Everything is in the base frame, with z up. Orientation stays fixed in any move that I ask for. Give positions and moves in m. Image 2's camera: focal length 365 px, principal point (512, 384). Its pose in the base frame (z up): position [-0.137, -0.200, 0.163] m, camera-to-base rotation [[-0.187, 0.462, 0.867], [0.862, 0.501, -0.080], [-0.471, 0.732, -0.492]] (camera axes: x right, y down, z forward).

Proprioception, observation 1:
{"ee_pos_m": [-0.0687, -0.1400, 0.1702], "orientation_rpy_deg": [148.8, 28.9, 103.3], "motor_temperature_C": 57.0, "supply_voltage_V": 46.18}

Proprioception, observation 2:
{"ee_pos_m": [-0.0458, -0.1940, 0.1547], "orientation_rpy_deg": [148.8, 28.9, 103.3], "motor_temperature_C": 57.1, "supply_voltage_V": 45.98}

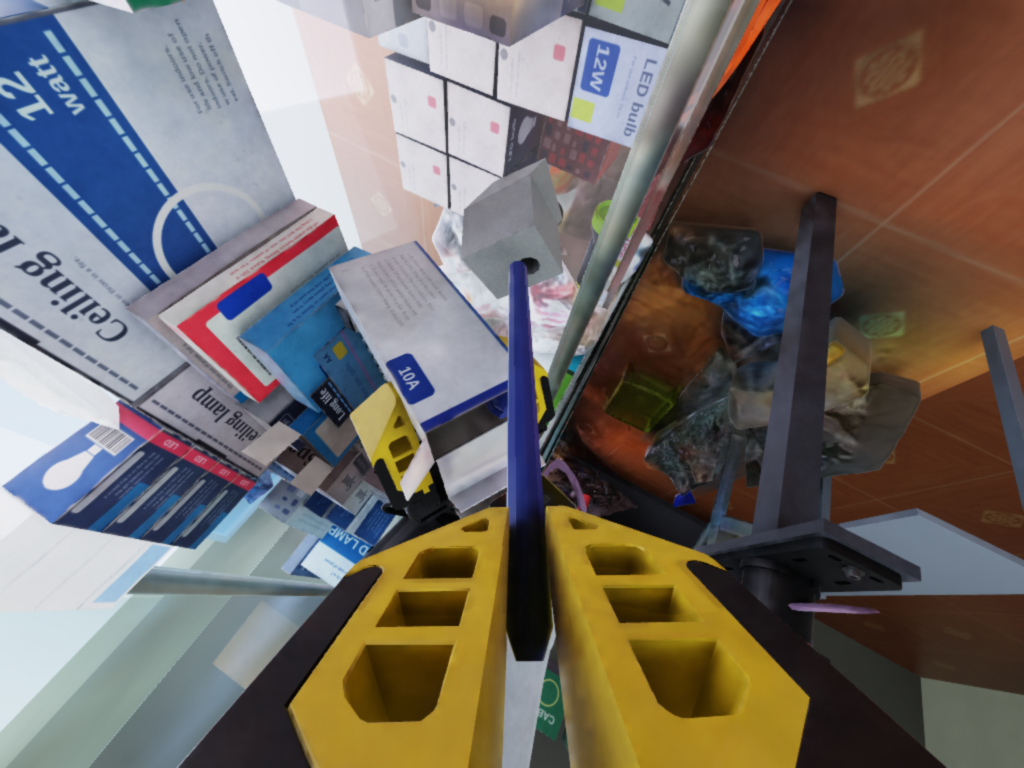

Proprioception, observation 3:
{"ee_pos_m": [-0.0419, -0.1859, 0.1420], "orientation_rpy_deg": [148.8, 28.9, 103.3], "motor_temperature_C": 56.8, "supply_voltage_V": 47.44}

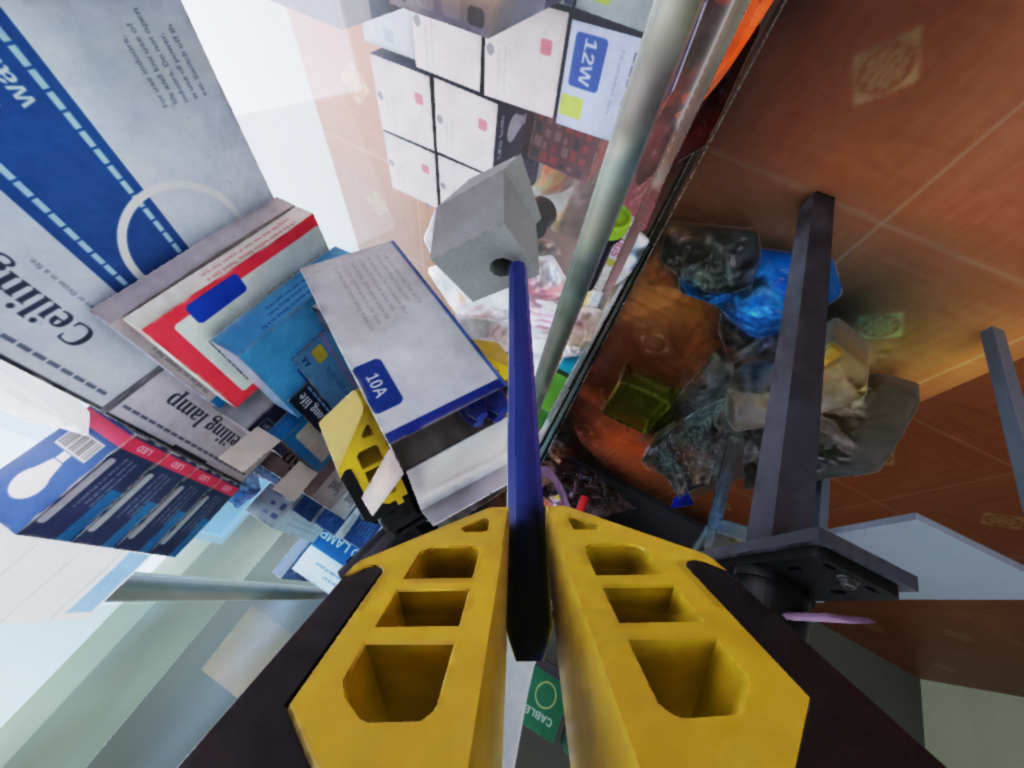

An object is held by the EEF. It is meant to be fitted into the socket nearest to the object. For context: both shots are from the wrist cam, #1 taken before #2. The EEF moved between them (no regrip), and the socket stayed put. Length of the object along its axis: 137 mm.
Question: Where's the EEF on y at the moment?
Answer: -0.1859
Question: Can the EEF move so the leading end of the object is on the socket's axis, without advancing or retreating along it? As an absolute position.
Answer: [-0.0369, -0.1913, 0.1450]
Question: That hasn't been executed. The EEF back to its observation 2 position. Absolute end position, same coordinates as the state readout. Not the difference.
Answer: [-0.0458, -0.1940, 0.1547]
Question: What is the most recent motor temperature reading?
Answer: 56.8 C
